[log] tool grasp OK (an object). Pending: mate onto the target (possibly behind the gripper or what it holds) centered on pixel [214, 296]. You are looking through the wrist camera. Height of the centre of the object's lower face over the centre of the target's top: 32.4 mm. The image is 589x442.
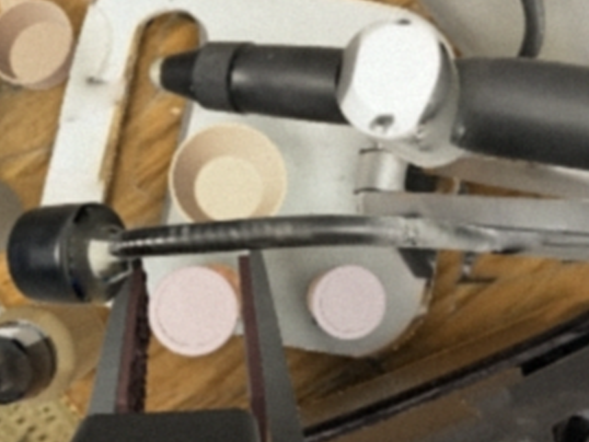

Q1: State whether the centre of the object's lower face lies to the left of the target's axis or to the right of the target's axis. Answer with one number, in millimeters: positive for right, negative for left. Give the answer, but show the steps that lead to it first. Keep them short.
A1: Leading end at (194, 311), target at (214, 296)
Gap along the axis ≈ 32.4 mm
Pushed straight on, it lands at (201, 304)
Its miss has a component of 13.8 px left
Scale that way ≈ 3.21 px/mm
Offset = 13.8 / 3.21 = 4.3 mm
Final answer: -4.3
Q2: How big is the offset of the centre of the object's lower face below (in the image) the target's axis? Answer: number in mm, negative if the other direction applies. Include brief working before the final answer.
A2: Leading end at (194, 311), target at (214, 296)
Gap along the axis ≈ 32.4 mm
Pushed straight on, it lands at (201, 304)
Its miss has a component of 7.7 px toward the bottom of the picture
Scale that way ≈ 3.19 px/mm
Offset = 7.7 / 3.19 = 2.4 mm
Final answer: +2.4
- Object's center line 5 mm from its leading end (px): (193, 310)
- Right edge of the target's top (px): (249, 296)
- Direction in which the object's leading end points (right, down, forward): [0.06, 0.24, 0.97]
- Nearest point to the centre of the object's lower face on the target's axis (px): (210, 302)
